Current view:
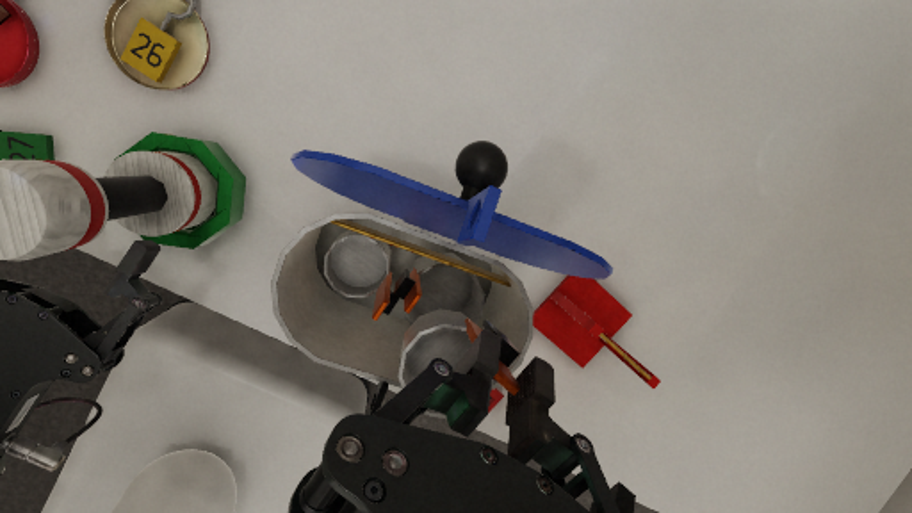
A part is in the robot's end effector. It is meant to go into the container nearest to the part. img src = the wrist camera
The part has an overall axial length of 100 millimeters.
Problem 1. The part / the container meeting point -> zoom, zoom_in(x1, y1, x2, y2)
zoom_in(290, 143, 660, 513)
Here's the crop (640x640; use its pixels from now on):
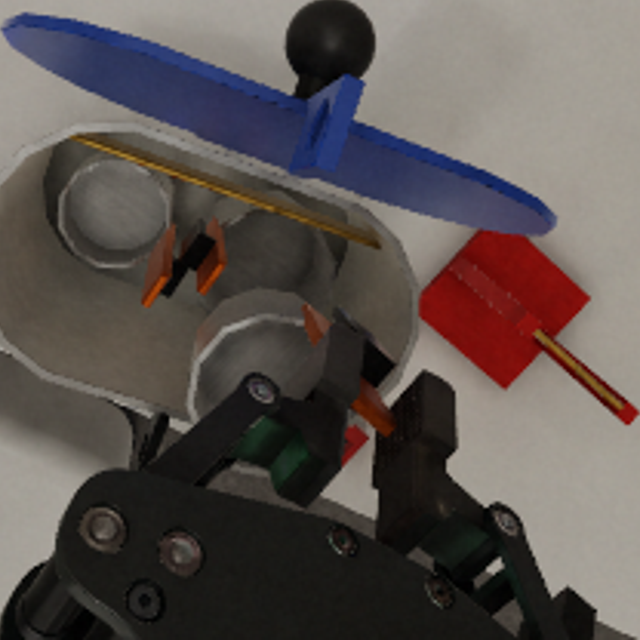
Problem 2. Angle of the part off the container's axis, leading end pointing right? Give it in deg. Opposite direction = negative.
0.1
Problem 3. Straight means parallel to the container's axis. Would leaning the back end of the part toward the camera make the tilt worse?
Yes
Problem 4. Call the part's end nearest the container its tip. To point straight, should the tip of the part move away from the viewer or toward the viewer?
toward
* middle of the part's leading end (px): (264, 359)
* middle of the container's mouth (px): (266, 277)
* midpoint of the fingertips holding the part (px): (371, 384)
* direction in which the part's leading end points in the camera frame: [-0.08, -0.08, 0.99]
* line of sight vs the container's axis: 18.1°
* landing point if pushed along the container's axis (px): (248, 287)
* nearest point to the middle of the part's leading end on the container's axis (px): (287, 347)
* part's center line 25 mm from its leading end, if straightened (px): (271, 394)
